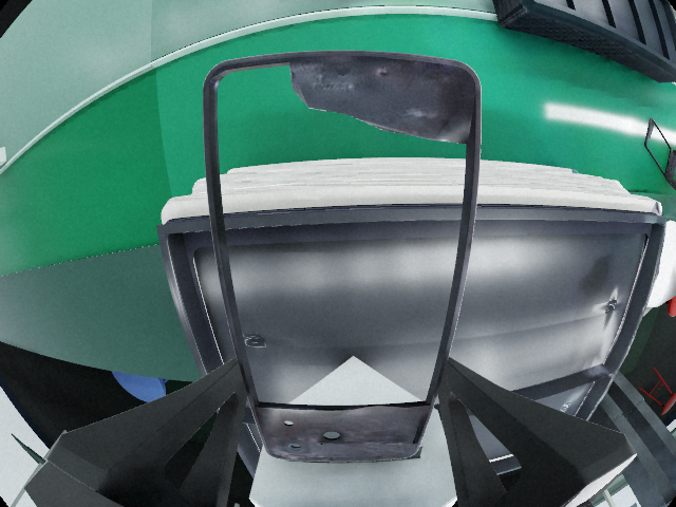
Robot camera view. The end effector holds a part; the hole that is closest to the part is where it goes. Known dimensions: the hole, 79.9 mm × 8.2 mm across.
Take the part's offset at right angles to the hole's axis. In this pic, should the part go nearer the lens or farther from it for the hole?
Farther
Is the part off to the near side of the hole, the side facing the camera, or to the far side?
near
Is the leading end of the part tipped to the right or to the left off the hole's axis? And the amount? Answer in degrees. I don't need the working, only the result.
3.0° left
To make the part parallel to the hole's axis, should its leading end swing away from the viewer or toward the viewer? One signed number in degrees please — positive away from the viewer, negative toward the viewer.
-1.1
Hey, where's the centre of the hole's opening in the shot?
(354, 457)
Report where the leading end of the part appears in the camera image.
(342, 457)
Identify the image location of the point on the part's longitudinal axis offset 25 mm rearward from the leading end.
(342, 433)
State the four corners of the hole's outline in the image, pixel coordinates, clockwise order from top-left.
(285, 449), (423, 446), (425, 457), (283, 460)
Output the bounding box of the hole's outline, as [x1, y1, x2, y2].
[283, 446, 425, 460]
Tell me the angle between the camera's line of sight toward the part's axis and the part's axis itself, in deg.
28.8
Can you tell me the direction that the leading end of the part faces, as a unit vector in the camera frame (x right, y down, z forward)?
[0.01, 0.94, 0.35]
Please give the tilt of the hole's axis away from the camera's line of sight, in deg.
30.0
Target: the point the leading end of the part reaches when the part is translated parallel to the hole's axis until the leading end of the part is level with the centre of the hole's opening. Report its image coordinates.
(343, 467)
